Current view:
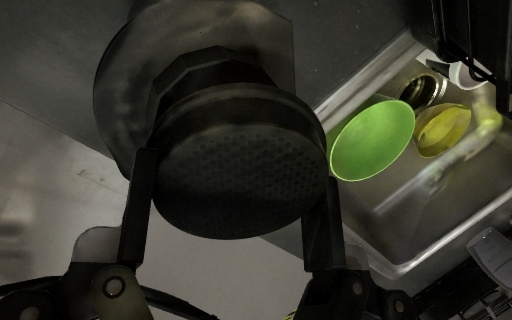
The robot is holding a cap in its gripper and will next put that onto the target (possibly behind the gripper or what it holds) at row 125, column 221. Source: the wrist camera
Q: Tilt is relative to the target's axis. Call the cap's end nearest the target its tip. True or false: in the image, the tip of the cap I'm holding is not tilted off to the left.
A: True
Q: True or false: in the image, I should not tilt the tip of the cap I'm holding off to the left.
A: False
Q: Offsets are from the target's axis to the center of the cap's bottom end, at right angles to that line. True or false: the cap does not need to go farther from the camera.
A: True
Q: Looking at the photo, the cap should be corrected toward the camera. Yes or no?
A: Yes
